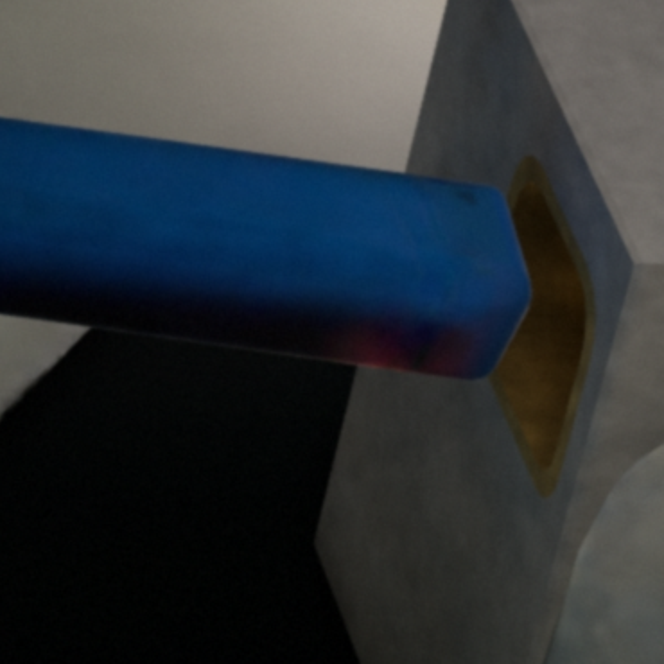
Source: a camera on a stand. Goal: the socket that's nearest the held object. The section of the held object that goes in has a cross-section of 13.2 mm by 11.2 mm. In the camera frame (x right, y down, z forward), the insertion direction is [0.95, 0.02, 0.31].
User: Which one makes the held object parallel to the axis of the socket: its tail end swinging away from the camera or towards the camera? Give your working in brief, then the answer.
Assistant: If it were straight, the held object would be seen about 70° from end-on
It's seen about 64° from end-on
Its tail end leans 70 - 64 = 6° towards the camera, so its leading end points away from the camera
=> Away
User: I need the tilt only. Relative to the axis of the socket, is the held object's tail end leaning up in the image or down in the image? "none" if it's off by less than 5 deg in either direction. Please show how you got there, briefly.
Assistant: Leading end at (504, 284)
30 mm back along its center line: (146, 234)
If it were straight, that would be at (126, 281)
The difference has a component of 46.3 px up in the image
At about 13.4 px/mm, that's 46.3 / 13.4 = 3.5 mm
Its tail end leans asin(3.5 / 30) = 7° that way, so its leading end points down in the image
=> Up
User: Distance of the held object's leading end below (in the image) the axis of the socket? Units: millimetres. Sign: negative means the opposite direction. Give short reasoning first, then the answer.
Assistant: Leading end at (504, 284), socket at (536, 321)
Gap along the axis ≈ 4.3 mm
Pushed straight in, it lands at (556, 284)
Its miss has a component of 36.8 px up in the image
Scale that way ≈ 13.04 px/mm
Offset = 36.8 / 13.04 = 2.8 mm
=> -2.8
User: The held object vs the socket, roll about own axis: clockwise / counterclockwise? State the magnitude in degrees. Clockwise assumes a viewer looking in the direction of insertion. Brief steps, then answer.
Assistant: Across its leading end, its midline runs from (477, 334) to (531, 234)
Matched to the socket, that would run from (479, 339) to (529, 229)
So it's rolled about 7° clockwise
=> 7 deg clockwise
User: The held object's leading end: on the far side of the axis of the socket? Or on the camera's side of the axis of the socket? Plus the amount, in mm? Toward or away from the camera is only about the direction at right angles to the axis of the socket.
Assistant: 4.5 mm to the camera's side
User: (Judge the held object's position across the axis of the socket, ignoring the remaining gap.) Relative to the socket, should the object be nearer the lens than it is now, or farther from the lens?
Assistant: Farther
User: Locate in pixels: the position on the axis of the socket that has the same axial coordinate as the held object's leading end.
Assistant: (484, 321)
